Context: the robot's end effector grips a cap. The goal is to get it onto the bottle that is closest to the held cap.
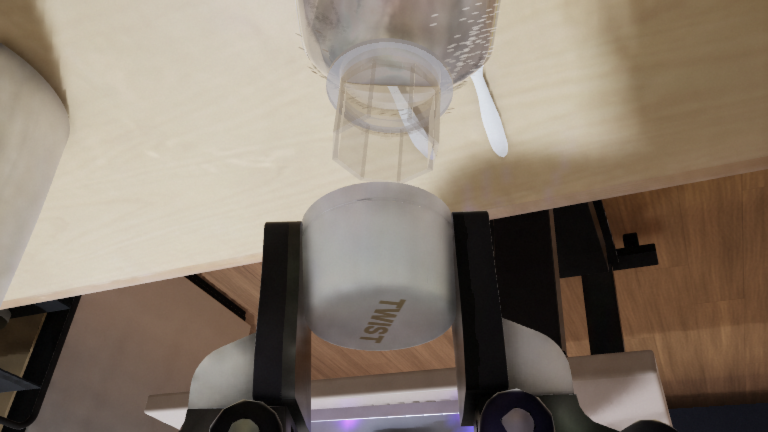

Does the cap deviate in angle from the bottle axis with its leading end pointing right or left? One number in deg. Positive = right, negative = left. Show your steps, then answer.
Leading end at (377,228)
20 mm back along its center line: (379,313)
If it were straight, that would be at (369,314)
The difference has a component of 9.9 px right
At about 5.14 px/mm, that's 9.9 / 5.14 = 1.9 mm
Its rear end leans asin(1.9 / 20) = 5° that way, so its leading end points left
Answer: -5
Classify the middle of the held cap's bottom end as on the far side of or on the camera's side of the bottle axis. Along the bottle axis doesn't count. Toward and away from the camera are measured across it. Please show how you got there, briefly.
Leading end at (377,228), bottle at (384,151)
Gap along the axis ≈ 25.4 mm
Pushed straight on, it lands at (385,137)
Its miss has a component of 14.5 px towards the camera
Scale that way ≈ 2.74 px/mm
Offset = 14.5 / 2.74 = 5.3 mm
Answer: camera's side
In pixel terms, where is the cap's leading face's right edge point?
(452,228)
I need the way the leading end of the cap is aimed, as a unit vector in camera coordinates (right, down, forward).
[-0.03, -0.82, 0.58]
